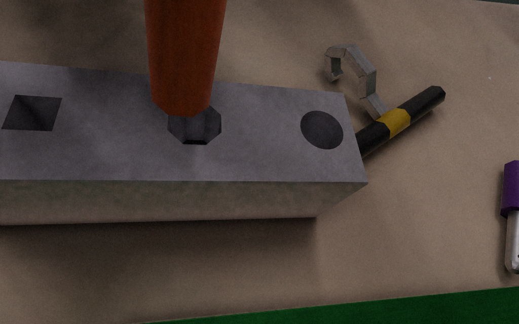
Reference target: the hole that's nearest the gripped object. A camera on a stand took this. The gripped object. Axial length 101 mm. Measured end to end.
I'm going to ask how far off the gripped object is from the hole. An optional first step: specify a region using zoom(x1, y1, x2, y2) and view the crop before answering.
zoom(50, 0, 280, 230)
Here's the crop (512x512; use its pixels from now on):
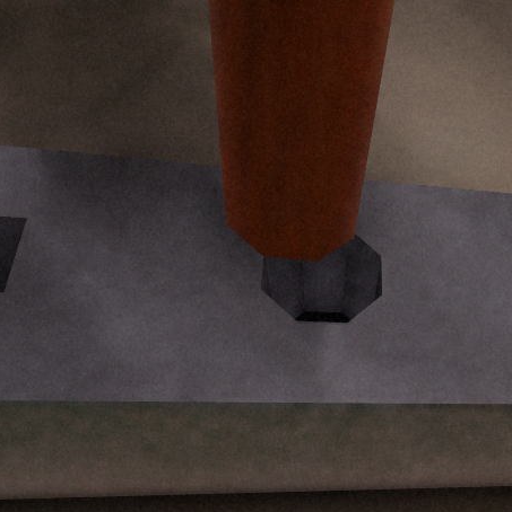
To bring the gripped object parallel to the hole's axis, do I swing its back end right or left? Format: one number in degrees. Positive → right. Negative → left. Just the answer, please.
-4
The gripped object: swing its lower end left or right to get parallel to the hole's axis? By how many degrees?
4° right
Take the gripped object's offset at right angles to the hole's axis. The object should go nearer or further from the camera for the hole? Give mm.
Further, 3 mm.
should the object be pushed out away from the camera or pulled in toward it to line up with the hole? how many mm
pushed out away from the camera, 3 mm
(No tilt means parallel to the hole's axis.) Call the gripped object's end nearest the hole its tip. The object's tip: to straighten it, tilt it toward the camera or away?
Away, by 5°.
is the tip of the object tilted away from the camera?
no
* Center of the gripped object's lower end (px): (292, 214)
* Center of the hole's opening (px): (323, 271)
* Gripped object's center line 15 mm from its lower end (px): (297, 112)
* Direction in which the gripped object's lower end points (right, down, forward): [-0.27, 0.52, 0.81]
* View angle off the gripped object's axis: 45°
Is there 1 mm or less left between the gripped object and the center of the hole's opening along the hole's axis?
No
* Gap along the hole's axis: 16 mm
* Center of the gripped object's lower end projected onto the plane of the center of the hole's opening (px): (297, 287)
